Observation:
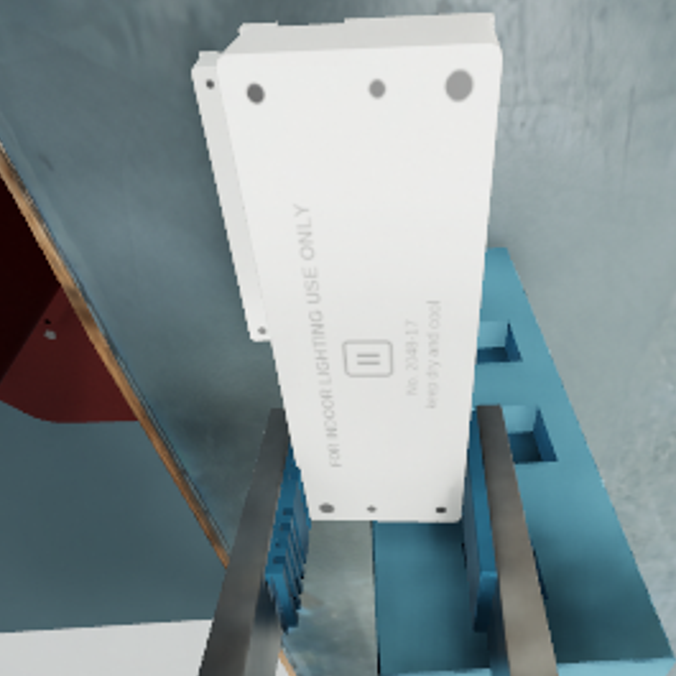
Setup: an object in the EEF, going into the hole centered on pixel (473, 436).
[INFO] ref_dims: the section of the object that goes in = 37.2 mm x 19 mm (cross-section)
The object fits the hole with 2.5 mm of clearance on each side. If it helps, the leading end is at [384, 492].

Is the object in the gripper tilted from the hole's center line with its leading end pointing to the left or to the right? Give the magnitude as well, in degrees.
0°
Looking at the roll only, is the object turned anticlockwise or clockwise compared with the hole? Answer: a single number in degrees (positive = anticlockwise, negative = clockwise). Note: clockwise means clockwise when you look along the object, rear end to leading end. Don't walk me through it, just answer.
-6
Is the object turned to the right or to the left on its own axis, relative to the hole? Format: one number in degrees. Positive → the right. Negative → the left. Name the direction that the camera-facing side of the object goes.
-6
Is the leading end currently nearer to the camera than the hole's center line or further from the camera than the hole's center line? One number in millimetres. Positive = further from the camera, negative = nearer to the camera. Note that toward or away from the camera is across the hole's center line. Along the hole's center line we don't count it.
-25.8
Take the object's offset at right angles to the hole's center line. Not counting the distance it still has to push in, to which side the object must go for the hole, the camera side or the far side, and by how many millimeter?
To the far side, 25.8 mm.
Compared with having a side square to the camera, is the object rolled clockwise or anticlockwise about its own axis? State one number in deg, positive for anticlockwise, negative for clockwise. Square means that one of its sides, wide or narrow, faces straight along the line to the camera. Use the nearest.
-5
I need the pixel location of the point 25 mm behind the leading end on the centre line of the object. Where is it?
[381, 417]
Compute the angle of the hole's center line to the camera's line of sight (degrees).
47
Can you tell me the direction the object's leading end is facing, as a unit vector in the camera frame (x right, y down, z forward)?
[0.05, 0.68, 0.73]
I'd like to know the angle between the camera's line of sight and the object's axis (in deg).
42
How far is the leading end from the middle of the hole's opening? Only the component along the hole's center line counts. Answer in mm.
3.9 mm
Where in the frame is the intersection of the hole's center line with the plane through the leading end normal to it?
[474, 425]
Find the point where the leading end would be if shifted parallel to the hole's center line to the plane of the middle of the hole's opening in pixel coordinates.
[385, 502]
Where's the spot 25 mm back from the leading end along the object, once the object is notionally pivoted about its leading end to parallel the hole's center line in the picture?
[380, 417]
